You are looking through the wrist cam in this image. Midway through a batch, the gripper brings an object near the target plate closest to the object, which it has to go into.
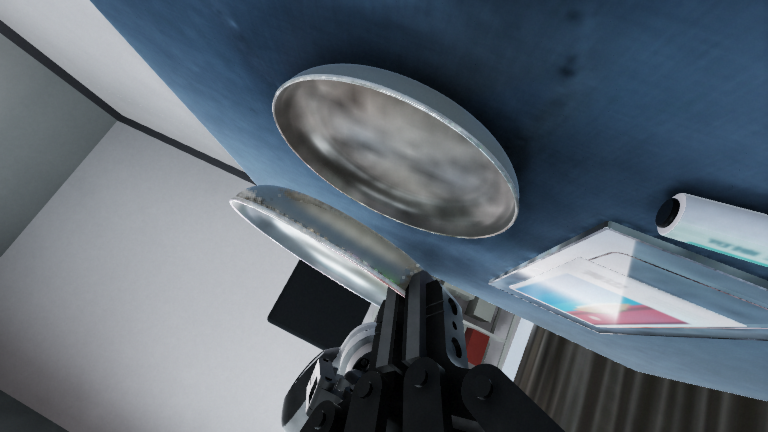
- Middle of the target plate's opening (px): [387, 177]
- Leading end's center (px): [355, 245]
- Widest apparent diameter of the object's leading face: 200 px
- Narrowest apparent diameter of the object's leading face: 40 px
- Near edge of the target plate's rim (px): [422, 109]
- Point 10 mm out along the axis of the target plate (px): [379, 193]
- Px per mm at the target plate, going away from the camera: 0.7
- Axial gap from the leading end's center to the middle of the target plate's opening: 36.8 mm
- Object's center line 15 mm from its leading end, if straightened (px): [343, 268]
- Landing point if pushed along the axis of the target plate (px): [382, 192]
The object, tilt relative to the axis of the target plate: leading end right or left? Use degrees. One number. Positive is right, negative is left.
5
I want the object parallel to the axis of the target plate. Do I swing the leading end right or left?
Left
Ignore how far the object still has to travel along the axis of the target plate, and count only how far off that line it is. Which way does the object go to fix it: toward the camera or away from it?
Toward the camera, 24.2 mm.
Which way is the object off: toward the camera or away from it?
Away from the camera, 24.2 mm.
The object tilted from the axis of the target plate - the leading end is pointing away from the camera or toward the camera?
Away
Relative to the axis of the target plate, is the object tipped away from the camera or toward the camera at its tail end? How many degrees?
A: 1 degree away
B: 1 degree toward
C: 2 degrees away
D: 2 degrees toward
D
